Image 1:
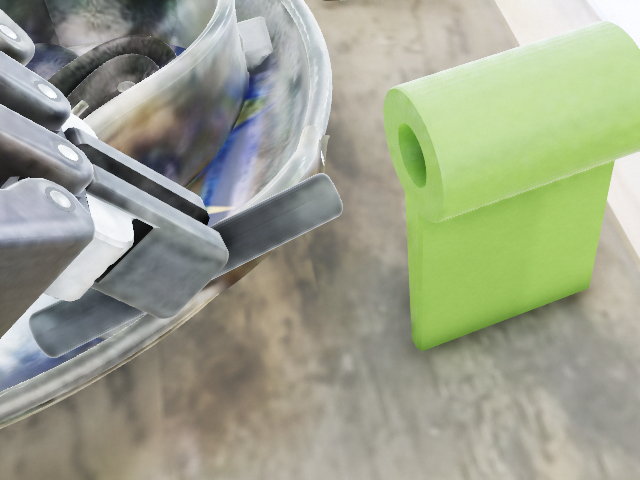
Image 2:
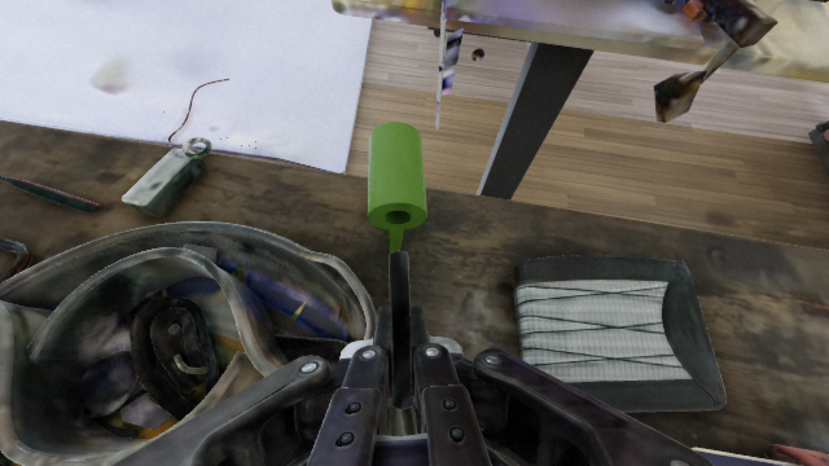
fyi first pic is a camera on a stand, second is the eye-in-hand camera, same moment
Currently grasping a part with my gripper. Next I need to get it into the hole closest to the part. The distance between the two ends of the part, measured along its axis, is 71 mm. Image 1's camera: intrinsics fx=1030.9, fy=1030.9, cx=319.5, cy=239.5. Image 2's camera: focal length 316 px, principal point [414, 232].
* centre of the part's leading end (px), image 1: [335, 191]
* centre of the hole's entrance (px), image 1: [412, 155]
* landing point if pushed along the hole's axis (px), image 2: [397, 220]
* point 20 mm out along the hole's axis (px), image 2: [398, 252]
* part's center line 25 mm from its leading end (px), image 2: [399, 302]
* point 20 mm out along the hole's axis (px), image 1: [328, 183]
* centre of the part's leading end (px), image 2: [398, 252]
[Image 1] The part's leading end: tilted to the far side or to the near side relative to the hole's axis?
near side
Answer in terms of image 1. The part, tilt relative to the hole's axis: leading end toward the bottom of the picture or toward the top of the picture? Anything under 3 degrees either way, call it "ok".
up
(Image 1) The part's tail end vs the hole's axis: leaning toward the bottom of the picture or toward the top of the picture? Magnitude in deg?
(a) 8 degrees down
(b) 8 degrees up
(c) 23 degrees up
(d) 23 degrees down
a
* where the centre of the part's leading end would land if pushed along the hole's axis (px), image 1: [412, 165]
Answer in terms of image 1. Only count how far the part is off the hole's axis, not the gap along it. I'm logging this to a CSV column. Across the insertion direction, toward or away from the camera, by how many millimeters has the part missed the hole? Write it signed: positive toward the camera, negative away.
-1.9
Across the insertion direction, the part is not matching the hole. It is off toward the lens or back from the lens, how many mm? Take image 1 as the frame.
Back from the lens, 1.9 mm.
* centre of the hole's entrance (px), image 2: [397, 217]
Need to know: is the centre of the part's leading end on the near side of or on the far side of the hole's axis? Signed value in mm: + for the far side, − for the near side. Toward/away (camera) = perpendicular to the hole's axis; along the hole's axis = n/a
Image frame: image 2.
2.7
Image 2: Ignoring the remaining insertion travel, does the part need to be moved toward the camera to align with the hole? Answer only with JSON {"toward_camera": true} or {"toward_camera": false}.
{"toward_camera": true}
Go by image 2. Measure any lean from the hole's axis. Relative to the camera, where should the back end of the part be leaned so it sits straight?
Toward the camera
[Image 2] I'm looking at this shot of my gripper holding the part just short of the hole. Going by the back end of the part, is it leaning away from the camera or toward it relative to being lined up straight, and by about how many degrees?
Away from the camera, 10°
